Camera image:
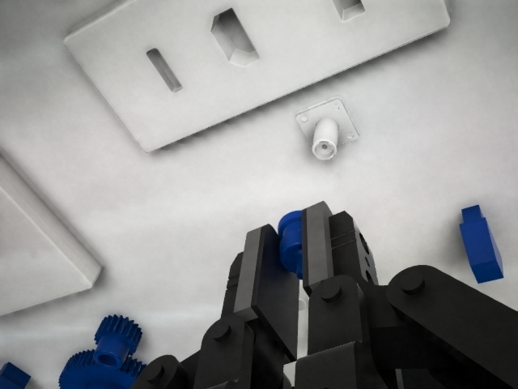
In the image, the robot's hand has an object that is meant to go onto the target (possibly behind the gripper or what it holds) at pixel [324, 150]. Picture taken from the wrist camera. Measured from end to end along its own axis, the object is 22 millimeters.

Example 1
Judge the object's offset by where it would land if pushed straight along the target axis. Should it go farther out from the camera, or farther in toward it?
Farther in toward the camera, 12.5 mm.
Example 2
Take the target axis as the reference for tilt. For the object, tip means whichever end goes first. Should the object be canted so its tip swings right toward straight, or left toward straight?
Right
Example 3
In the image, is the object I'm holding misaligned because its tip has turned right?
No
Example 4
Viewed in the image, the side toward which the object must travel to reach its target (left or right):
Right
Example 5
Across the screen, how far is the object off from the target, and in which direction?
3.9 mm to the left
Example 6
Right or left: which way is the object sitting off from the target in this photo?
left
